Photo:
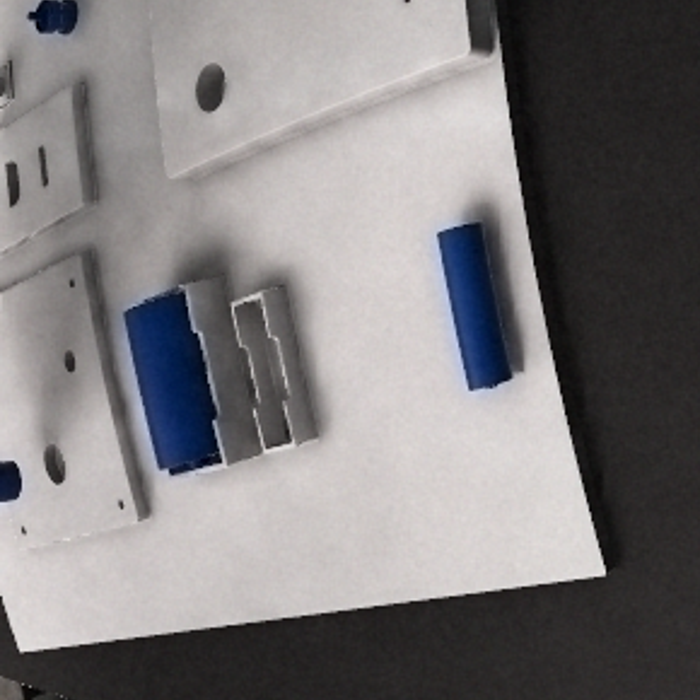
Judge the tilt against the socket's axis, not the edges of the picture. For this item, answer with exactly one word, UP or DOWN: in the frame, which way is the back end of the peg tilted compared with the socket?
UP
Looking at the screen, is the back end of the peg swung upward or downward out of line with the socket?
upward
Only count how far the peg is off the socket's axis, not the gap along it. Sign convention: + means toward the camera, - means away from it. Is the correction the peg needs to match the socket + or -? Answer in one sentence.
The correction is +.
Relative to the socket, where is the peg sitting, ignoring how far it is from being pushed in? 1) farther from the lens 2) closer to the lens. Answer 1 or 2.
1
